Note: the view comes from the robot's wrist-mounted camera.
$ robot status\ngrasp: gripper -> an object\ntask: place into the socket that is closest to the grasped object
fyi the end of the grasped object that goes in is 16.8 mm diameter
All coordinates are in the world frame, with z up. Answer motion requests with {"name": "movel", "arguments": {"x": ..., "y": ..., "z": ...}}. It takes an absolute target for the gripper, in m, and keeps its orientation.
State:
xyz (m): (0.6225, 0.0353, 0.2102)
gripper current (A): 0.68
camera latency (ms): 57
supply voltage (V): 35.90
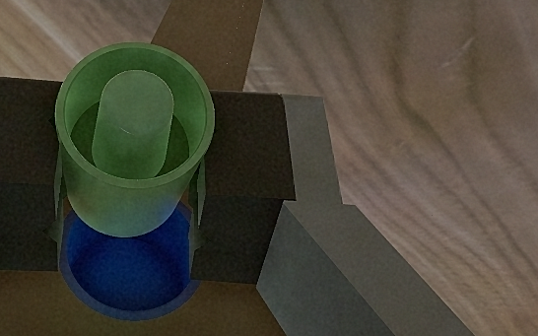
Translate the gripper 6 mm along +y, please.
{"name": "movel", "arguments": {"x": 0.6225, "y": 0.0413, "z": 0.2102}}
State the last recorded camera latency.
57 ms
